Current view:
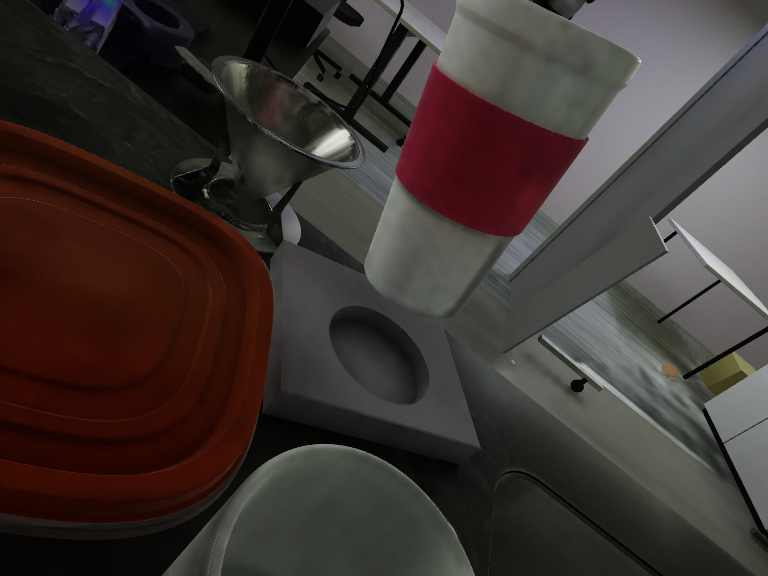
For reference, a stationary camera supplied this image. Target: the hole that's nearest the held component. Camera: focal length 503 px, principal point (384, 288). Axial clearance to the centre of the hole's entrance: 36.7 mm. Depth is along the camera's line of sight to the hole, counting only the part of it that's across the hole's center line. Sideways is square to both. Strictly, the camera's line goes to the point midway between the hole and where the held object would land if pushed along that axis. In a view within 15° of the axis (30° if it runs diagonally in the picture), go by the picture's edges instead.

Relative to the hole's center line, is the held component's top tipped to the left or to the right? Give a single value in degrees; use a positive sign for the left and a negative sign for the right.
12

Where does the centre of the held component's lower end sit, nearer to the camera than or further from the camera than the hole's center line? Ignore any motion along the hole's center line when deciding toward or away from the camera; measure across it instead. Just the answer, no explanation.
further

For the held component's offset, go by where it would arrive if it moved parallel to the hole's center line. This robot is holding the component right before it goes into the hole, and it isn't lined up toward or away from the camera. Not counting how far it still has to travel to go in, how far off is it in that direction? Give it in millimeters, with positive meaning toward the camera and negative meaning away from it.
-25.4 mm

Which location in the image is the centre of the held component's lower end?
(413, 284)

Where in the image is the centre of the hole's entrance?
(381, 352)

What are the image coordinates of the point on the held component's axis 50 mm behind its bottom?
(449, 217)

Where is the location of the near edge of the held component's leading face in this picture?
(393, 305)

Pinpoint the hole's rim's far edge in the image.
(401, 328)

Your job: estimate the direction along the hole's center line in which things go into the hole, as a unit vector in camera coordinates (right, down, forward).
[-0.57, 0.66, 0.49]

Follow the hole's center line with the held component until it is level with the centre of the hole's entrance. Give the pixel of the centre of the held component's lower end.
(380, 321)
